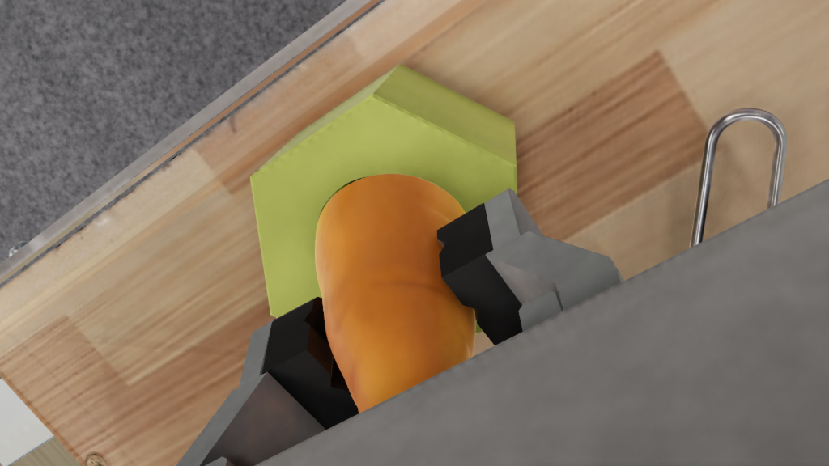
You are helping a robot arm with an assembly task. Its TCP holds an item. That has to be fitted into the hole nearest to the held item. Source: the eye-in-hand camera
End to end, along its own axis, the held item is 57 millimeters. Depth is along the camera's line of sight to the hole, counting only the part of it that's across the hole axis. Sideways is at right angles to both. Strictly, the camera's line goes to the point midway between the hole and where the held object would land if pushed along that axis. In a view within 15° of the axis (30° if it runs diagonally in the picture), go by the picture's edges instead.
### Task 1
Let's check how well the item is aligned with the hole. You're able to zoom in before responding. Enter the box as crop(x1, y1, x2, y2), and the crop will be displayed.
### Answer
crop(220, 0, 660, 440)
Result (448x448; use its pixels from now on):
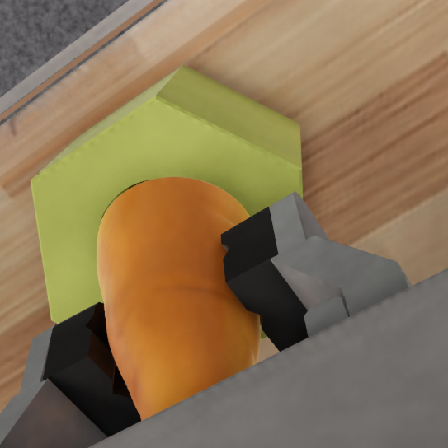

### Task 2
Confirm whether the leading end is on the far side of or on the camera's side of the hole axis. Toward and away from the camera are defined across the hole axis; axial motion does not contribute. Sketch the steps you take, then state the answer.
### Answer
Leading end at (177, 245), hole at (169, 249)
Gap along the axis ≈ 14.1 mm
Pushed straight in, it lands at (185, 221)
Its miss has a component of 31.9 px towards the camera
Scale that way ≈ 4.33 px/mm
Offset = 31.9 / 4.33 = 7.4 mm
Final answer: Camera's side

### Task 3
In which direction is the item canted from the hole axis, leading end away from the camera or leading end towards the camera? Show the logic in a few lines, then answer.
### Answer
Leading end at (177, 245)
30 mm back along its center line: (179, 344)
If it were straight, that would be at (152, 310)
The difference has a component of 24.5 px away from the camera
At about 5.46 px/mm, that's 24.5 / 5.46 = 4.5 mm
Its rear end leans asin(4.5 / 30) = 9° that way, so its leading end points towards the camera
Final answer: Towards

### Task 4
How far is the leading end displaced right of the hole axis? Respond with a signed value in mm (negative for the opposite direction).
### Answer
1.1
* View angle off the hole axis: 23 degrees
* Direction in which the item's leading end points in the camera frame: [-0.04, -0.54, 0.84]
